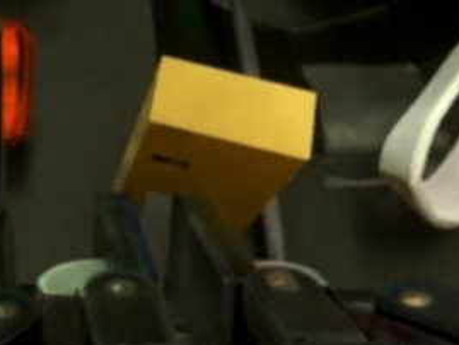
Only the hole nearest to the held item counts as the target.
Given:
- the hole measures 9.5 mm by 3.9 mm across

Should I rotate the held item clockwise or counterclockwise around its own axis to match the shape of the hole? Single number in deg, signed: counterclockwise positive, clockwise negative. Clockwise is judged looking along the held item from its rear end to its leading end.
2.2
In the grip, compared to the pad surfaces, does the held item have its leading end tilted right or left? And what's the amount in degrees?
13.7° right
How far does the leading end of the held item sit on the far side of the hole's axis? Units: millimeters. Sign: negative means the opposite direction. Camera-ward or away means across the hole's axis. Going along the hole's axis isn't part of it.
-17.6
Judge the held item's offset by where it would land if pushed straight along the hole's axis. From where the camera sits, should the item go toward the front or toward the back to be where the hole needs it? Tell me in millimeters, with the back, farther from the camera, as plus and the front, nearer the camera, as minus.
+17.6 mm
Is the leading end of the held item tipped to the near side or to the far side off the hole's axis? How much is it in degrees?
16.4° to the near side
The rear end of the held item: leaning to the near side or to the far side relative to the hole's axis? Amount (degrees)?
16.4° to the far side
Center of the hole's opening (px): (170, 161)
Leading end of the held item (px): (163, 193)
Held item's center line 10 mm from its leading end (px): (153, 240)
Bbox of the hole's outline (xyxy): [150, 154, 191, 168]
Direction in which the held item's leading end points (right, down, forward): [0.22, -0.95, 0.21]
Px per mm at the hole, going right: 4.2
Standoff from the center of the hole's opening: 15.6 mm
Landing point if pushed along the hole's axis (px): (175, 128)
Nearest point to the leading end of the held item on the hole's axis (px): (159, 222)
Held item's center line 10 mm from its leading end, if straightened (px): (154, 238)
